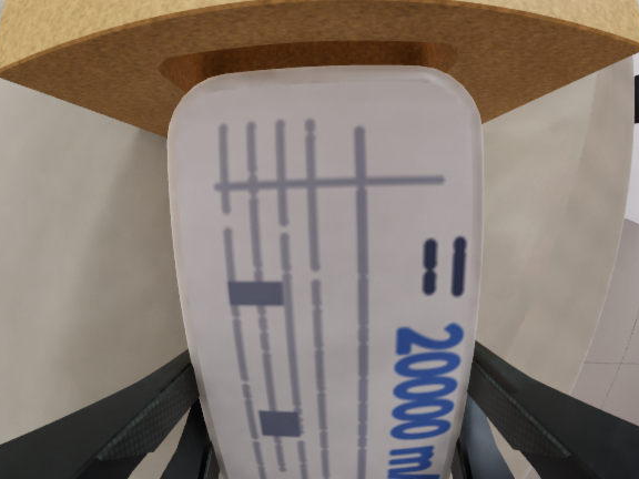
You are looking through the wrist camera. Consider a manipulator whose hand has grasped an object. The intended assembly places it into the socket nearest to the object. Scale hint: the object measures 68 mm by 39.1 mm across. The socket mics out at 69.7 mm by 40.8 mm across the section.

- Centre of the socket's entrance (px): (310, 76)
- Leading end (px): (322, 81)
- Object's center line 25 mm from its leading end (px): (326, 183)
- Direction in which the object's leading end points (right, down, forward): [-0.03, -0.99, -0.11]
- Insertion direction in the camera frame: [-0.04, -1.00, -0.04]
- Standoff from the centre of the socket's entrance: 2.8 mm
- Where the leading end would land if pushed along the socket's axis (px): (322, 70)
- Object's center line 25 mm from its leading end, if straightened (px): (326, 183)
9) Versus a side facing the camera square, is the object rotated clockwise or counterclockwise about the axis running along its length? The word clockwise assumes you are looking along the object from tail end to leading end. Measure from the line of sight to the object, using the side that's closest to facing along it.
Counterclockwise
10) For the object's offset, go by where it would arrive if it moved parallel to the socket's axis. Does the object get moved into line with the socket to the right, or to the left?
left
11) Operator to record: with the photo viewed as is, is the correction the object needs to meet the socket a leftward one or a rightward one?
Leftward
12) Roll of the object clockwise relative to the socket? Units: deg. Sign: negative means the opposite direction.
-2
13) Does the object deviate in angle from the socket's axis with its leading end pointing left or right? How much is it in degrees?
0 deg
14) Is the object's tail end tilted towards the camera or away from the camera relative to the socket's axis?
Away
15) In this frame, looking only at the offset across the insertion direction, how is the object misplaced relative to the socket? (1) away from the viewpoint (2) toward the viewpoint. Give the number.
2
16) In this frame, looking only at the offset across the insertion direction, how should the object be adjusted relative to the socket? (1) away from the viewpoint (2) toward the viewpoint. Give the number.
1
